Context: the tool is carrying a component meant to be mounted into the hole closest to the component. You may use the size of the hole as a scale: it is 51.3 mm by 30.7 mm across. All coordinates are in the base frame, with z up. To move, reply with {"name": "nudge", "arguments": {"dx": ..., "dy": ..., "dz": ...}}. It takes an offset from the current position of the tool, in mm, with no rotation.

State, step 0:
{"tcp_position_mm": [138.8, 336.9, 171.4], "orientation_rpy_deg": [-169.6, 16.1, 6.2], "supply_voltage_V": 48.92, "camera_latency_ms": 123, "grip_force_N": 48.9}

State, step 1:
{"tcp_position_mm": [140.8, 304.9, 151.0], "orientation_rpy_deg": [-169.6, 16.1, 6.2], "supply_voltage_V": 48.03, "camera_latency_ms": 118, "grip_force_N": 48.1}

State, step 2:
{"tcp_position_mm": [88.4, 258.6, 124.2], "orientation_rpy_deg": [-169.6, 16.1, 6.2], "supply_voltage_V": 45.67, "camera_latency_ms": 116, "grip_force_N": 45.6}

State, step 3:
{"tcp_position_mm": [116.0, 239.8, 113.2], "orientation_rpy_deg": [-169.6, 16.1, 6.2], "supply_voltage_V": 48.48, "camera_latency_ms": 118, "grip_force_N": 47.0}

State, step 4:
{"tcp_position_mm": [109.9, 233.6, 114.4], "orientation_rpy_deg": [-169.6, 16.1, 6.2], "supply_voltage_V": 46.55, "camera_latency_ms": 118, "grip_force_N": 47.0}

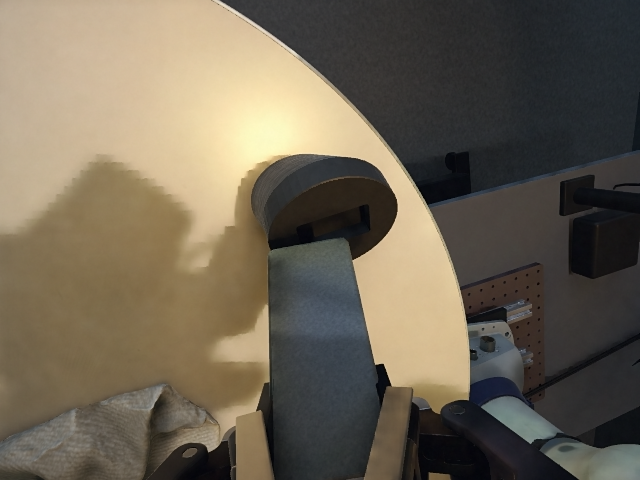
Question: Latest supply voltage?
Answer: 46.55 V
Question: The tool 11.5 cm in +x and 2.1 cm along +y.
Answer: {"name": "nudge", "arguments": {"dx": 115.0, "dy": 21.0, "dz": 0.0}}
